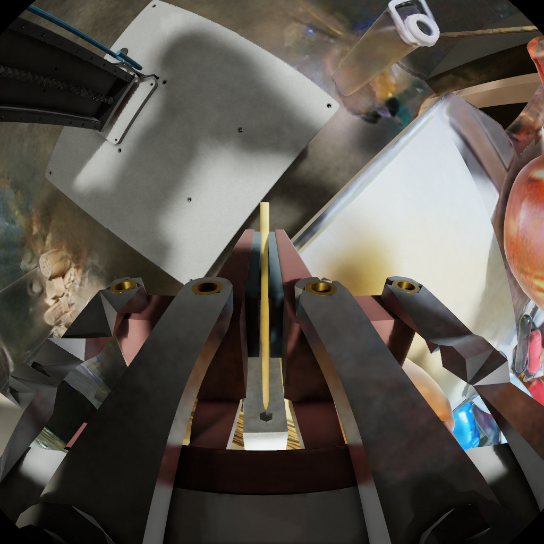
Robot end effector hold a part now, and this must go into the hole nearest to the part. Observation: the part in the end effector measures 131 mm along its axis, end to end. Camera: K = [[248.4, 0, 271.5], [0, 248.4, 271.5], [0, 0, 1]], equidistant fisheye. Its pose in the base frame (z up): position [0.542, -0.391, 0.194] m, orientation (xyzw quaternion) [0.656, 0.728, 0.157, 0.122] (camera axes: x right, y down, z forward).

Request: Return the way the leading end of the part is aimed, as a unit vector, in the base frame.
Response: [1.00, 0.10, 0.01]
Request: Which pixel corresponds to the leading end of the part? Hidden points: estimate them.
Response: (265, 408)
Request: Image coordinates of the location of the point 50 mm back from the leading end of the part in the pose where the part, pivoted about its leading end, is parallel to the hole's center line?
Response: (266, 356)
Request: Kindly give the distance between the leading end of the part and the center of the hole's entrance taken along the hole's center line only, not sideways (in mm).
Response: 2 mm
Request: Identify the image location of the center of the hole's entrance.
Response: (266, 416)
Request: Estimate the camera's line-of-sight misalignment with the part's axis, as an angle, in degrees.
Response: 36 degrees
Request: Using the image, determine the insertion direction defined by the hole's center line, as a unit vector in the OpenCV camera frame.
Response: [-0.02, 0.92, 0.39]
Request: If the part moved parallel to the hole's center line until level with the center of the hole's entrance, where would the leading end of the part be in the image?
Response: (265, 410)
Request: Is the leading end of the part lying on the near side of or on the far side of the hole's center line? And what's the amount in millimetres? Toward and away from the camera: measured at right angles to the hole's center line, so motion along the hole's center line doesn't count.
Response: far side, 5 mm
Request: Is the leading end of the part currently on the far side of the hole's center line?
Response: yes
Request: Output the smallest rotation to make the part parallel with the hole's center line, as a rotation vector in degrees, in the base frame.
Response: [0, 0, -1]
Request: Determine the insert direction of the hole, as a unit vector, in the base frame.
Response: [1.00, 0.09, 0.00]
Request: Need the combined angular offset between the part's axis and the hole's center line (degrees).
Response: 1 degree
